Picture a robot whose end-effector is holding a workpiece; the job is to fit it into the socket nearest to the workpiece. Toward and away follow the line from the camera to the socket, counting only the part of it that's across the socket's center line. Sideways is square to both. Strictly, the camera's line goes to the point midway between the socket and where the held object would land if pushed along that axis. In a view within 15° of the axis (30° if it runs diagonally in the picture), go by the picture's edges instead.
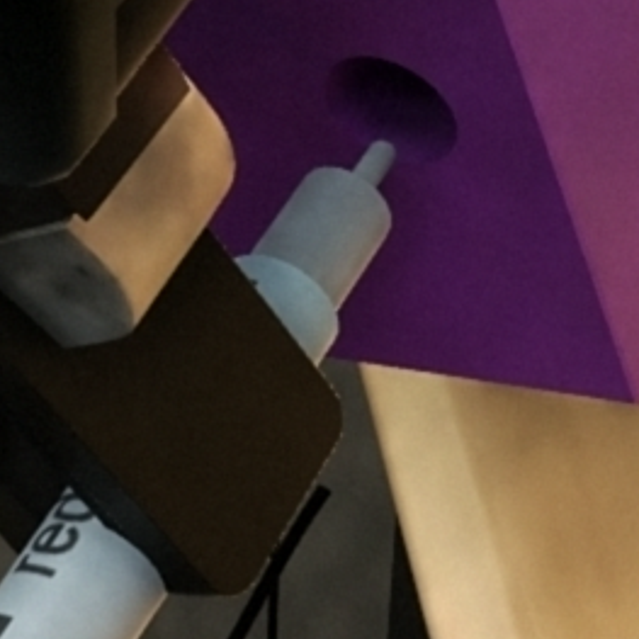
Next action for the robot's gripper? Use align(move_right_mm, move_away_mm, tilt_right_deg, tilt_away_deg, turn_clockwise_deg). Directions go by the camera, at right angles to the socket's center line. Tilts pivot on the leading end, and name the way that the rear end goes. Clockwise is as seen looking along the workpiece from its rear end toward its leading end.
align(-1.4, -2.4, 3, 5, 0)

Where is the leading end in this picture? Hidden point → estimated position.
(387,145)

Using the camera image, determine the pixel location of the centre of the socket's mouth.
(390,111)

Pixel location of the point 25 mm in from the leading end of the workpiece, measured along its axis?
(266,322)

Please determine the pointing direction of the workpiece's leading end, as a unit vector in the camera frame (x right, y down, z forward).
[0.42, -0.70, 0.58]

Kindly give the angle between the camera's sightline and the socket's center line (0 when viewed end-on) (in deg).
53.0

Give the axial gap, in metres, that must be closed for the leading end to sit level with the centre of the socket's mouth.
0.0018 m

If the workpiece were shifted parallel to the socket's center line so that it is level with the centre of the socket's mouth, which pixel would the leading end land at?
(395,132)

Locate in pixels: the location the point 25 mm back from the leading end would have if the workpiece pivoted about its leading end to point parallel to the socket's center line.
(274,341)
